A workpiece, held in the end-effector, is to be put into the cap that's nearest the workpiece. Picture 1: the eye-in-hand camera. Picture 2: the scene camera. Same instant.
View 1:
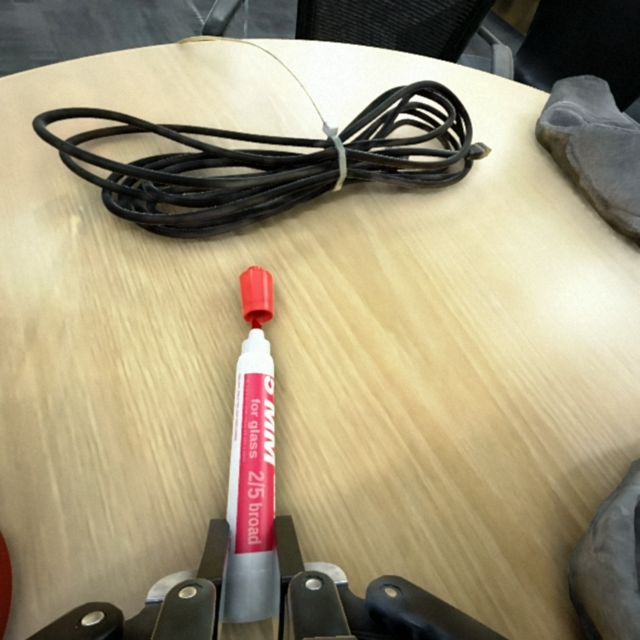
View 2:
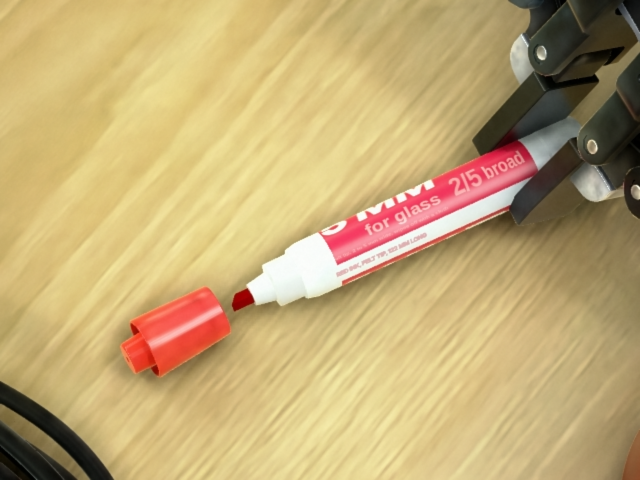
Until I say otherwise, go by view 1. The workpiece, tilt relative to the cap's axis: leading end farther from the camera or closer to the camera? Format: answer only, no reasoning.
farther
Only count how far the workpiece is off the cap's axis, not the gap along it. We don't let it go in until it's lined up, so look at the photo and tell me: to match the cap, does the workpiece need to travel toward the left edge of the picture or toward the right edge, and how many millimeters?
Toward the right edge, 2 mm
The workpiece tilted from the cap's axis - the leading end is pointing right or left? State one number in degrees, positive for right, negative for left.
5
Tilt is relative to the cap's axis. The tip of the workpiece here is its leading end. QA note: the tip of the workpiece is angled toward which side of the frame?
Right
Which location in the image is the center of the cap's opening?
[258, 316]
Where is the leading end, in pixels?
[255, 320]
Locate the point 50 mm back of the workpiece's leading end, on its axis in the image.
[252, 423]
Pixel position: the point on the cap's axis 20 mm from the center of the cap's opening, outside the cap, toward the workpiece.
[260, 353]
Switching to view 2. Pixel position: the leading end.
[231, 306]
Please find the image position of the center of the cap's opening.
[217, 309]
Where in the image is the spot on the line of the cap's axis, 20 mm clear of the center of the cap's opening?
[279, 276]
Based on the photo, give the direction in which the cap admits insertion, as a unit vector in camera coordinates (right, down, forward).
[-0.86, 0.47, -0.23]
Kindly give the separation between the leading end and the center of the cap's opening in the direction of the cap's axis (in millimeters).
3 mm
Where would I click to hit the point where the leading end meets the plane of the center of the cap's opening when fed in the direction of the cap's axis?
[220, 311]
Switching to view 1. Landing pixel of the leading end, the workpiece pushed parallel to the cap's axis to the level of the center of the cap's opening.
[255, 314]
